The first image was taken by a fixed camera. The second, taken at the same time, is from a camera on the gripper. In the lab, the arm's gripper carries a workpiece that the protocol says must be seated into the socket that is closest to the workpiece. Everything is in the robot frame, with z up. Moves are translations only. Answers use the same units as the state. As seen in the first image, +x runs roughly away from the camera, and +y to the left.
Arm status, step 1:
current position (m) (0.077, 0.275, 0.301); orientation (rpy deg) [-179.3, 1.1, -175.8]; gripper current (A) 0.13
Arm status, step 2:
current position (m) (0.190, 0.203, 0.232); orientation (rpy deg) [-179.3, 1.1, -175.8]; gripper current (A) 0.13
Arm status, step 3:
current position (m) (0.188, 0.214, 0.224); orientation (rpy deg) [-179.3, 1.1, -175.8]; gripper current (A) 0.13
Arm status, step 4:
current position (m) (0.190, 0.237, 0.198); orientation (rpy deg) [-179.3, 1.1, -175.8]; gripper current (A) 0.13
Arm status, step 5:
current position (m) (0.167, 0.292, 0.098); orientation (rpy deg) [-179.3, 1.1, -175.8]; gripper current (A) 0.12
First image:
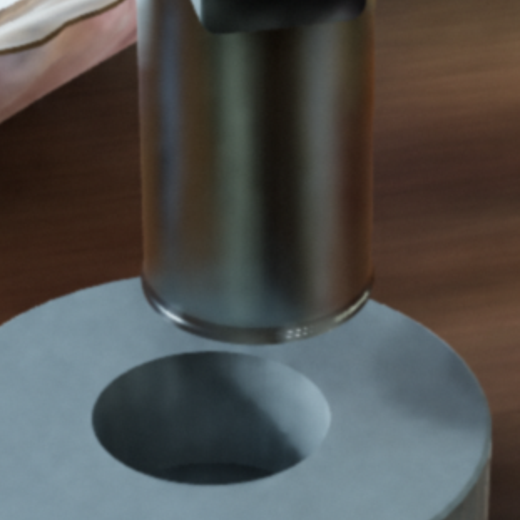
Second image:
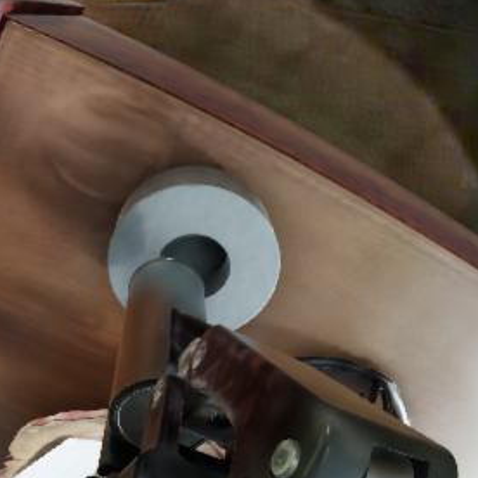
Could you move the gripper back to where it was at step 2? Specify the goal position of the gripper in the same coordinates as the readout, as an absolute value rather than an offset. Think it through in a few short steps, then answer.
Now at (0.167, 0.292, 0.098)
Move by (0.023, -0.089, 0.134)
x: 0.167 + 0.023 = 0.190
y: 0.292 - 0.089 = 0.203
z: 0.098 + 0.134 = 0.232
Answer: (0.190, 0.203, 0.232)

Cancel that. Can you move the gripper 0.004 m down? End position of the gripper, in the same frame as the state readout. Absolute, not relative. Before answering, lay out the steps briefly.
Now at (0.167, 0.292, 0.098)
Move by (0.000, 0.000, -0.004)
x: 0.167 + 0.000 = 0.167
y: 0.292 + 0.000 = 0.292
z: 0.098 - 0.004 = 0.094
Answer: (0.167, 0.292, 0.094)
